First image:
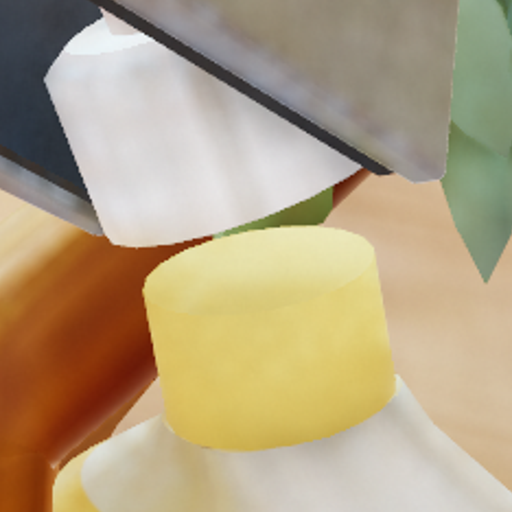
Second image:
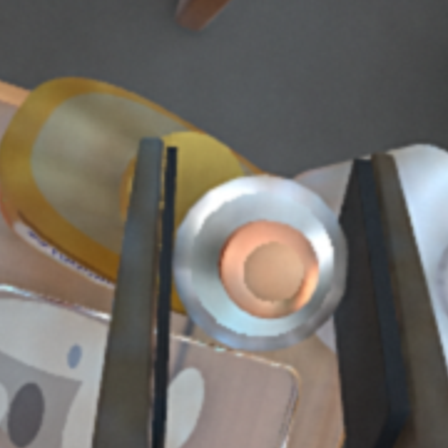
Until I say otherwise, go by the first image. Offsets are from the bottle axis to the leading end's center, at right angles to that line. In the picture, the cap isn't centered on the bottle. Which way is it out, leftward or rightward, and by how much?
Rightward, 0.8 mm
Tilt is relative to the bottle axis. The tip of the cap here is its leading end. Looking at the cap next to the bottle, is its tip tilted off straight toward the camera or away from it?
Its tip is tilted off toward the camera.
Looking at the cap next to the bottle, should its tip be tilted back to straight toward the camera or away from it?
Its tip should be tilted back away from the camera.
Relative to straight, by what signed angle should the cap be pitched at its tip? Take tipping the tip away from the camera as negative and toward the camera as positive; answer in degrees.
-4°
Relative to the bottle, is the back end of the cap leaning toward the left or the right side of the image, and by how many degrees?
Toward the left side, 11 degrees
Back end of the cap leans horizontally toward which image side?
Left
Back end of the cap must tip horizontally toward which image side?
Right
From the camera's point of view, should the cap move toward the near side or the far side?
Toward the far side.
